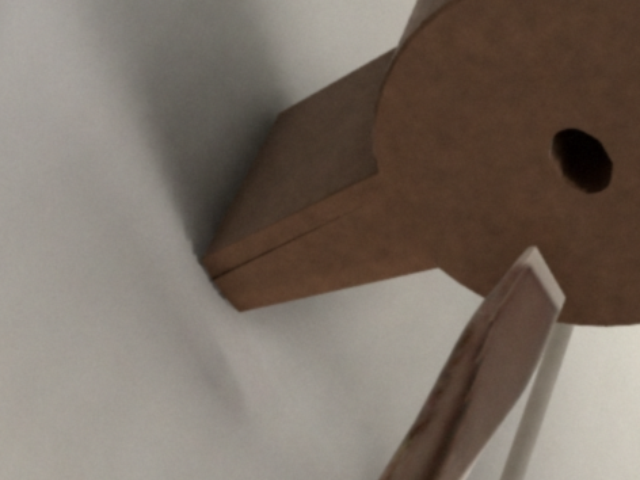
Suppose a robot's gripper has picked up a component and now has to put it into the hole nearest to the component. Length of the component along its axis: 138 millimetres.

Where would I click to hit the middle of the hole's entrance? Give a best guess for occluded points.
[580, 161]
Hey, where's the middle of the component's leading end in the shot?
[547, 272]
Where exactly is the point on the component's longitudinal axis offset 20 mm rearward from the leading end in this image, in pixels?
[448, 436]
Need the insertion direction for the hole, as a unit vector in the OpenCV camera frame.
[0.33, -0.53, 0.78]
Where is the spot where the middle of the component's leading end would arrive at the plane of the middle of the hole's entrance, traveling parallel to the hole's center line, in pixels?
[578, 111]
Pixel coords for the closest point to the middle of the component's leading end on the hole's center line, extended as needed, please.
[550, 326]
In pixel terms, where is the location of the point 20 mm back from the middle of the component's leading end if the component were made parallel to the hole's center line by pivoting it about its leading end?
[515, 432]
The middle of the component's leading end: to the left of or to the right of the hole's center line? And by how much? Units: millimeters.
left, 1.1 mm
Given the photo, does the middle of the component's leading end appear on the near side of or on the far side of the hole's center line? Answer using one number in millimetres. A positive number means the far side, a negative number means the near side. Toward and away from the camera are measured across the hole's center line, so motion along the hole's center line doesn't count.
-5.8
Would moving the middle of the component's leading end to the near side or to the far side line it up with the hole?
far side
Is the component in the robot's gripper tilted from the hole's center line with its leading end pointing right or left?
right
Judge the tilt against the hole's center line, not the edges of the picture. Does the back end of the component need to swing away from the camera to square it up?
No
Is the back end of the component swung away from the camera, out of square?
Yes
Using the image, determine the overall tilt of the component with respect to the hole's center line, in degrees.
16 degrees
